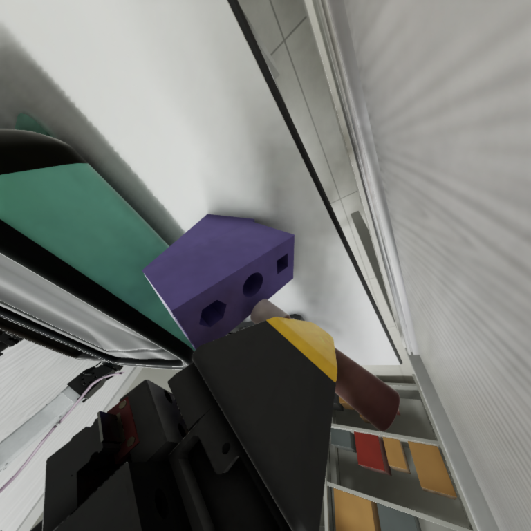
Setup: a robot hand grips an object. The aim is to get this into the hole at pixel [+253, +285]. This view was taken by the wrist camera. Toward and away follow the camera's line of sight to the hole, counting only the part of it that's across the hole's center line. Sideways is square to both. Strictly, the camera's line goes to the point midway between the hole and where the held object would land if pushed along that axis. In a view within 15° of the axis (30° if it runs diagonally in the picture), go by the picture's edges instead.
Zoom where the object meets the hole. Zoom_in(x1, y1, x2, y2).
zoom_in(210, 250, 310, 350)
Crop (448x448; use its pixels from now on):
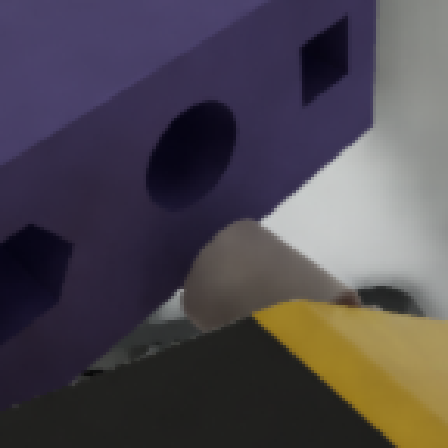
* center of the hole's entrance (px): (194, 156)
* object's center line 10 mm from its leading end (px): (264, 301)
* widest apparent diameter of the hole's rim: 122 px
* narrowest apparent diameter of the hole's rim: 73 px
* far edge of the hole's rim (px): (220, 177)
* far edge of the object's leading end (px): (241, 278)
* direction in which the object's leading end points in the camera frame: [-0.73, -0.42, 0.54]
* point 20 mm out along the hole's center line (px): (283, 213)
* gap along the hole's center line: 9.0 mm
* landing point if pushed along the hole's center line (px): (184, 240)
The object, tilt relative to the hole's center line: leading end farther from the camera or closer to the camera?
closer
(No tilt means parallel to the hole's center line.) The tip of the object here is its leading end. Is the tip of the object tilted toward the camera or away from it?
toward
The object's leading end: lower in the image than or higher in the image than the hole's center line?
lower
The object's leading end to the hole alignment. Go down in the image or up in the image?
up
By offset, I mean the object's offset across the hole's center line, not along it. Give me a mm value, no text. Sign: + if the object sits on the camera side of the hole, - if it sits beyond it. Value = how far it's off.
-12.0
